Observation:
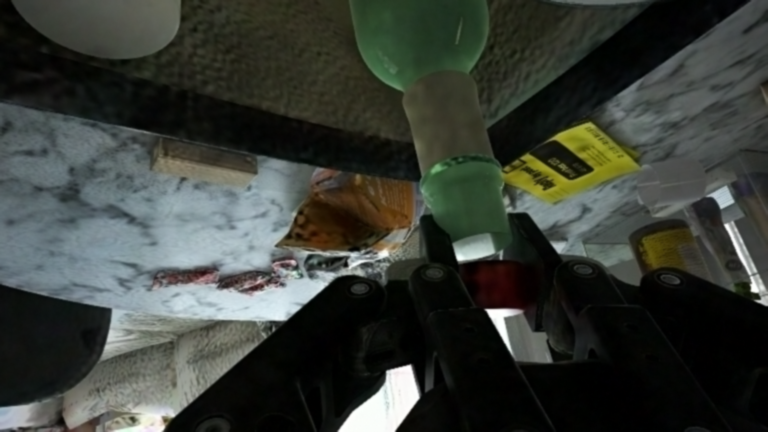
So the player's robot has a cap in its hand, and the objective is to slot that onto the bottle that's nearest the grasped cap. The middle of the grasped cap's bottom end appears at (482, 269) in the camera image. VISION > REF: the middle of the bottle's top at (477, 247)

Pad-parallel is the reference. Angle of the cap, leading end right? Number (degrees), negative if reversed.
-1.0

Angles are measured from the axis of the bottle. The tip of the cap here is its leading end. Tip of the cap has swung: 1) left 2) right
2

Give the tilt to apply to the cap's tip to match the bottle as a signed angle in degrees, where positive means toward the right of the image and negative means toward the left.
-7.2°

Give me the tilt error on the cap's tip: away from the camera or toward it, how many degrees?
Toward the camera, 4.4°
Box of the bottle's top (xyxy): [441, 232, 513, 260]
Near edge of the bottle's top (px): (474, 235)
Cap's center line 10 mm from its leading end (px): (485, 302)
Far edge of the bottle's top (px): (479, 258)
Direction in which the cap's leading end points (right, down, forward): [-0.05, -0.95, 0.32]
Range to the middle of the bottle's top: 16.0 cm
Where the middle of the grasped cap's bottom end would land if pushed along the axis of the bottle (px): (476, 247)
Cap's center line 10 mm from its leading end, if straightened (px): (490, 301)
